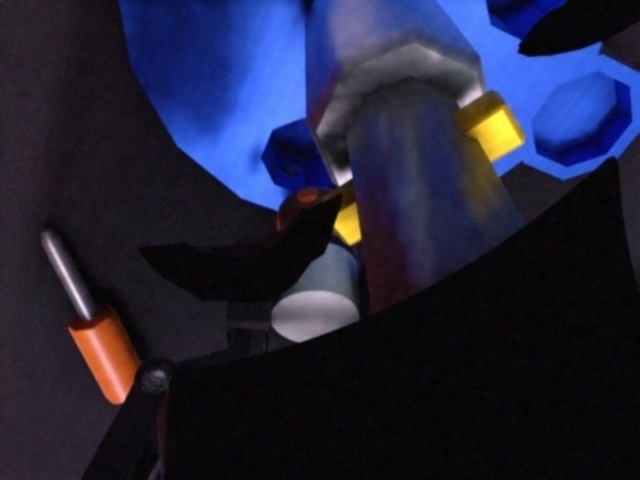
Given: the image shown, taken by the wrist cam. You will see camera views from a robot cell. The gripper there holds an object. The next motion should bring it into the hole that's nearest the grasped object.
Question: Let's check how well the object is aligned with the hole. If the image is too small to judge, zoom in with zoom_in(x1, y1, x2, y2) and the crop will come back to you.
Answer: zoom_in(180, 0, 540, 360)
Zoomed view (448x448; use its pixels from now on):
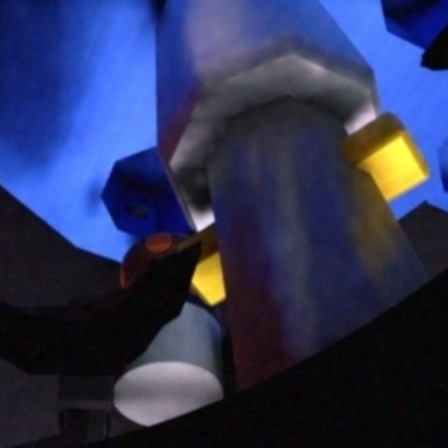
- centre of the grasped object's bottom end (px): (169,264)
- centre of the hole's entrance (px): (154,196)
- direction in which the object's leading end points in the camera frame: [0.00, -0.72, 0.69]
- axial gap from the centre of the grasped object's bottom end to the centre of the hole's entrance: 5.5 mm
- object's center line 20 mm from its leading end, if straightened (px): (171,329)
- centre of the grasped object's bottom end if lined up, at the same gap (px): (154,210)
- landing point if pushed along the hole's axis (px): (168,248)

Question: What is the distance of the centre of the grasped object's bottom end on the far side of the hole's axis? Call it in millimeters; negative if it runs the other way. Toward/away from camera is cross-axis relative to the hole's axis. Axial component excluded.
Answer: 11.5

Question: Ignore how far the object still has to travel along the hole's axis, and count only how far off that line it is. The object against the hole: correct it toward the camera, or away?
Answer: toward the camera

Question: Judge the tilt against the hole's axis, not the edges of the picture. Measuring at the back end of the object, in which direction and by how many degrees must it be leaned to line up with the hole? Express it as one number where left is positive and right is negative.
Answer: -2°

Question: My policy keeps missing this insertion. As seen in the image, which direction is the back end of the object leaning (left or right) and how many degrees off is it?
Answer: Left, 2 degrees

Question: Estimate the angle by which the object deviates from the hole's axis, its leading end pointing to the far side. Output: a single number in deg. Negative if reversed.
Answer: -10

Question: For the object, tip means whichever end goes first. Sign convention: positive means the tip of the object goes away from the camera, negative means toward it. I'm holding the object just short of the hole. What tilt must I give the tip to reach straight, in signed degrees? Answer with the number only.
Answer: 10
